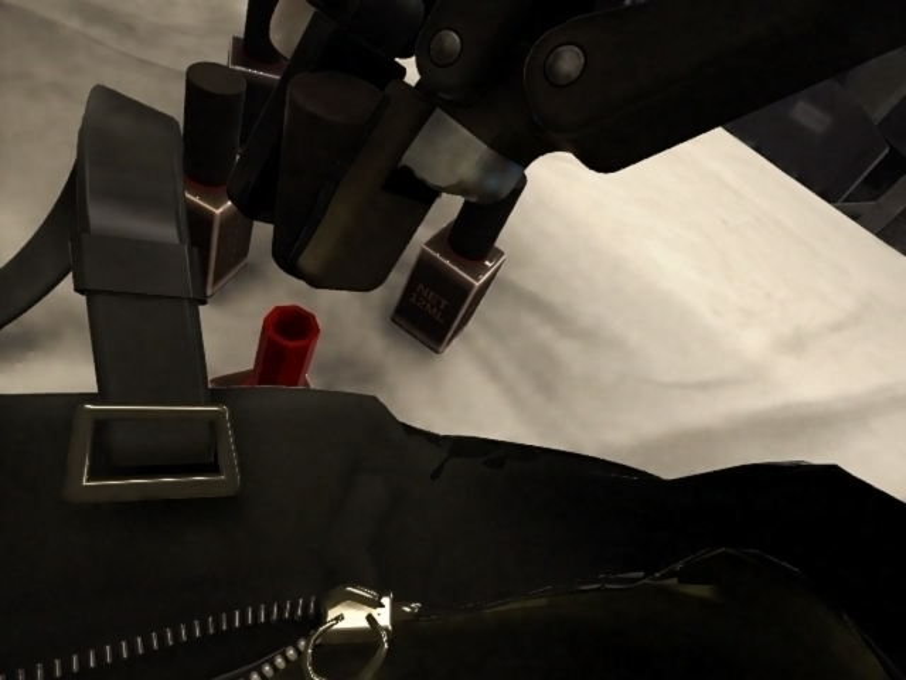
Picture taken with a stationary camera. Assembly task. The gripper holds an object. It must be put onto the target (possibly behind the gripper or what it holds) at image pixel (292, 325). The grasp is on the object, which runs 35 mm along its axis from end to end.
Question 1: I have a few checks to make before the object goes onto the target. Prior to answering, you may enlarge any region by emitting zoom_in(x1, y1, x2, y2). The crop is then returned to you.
zoom_in(130, 110, 490, 470)
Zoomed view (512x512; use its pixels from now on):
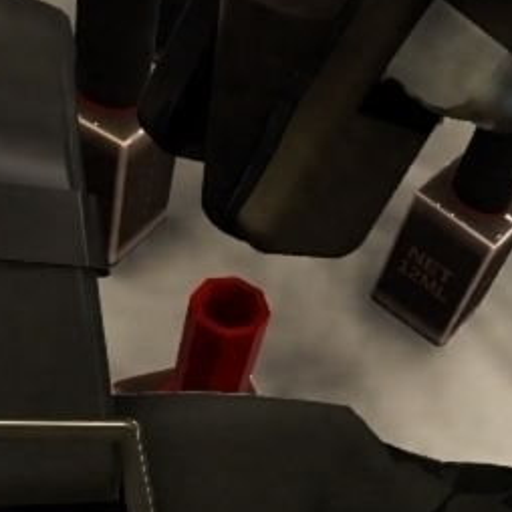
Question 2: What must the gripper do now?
Tilt the object's upper end 4 deg right and 3 deg to the near side, pivoting on its leading end. Then guide it straight on.
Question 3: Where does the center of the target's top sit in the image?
(230, 305)
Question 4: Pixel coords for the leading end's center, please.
(262, 206)
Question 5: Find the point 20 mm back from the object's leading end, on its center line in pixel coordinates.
(281, 87)
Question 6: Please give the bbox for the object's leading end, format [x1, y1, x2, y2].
[200, 169, 321, 247]
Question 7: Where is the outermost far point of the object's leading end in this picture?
(271, 171)
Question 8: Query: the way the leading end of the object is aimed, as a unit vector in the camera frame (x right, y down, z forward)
[-0.28, 0.67, 0.69]
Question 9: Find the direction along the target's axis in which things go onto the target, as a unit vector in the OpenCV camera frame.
[-0.35, 0.62, 0.71]
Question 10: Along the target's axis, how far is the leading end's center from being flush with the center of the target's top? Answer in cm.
2.27 cm
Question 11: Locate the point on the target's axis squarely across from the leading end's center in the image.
(257, 204)
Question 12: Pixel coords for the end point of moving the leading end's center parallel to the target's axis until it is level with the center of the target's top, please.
(234, 307)
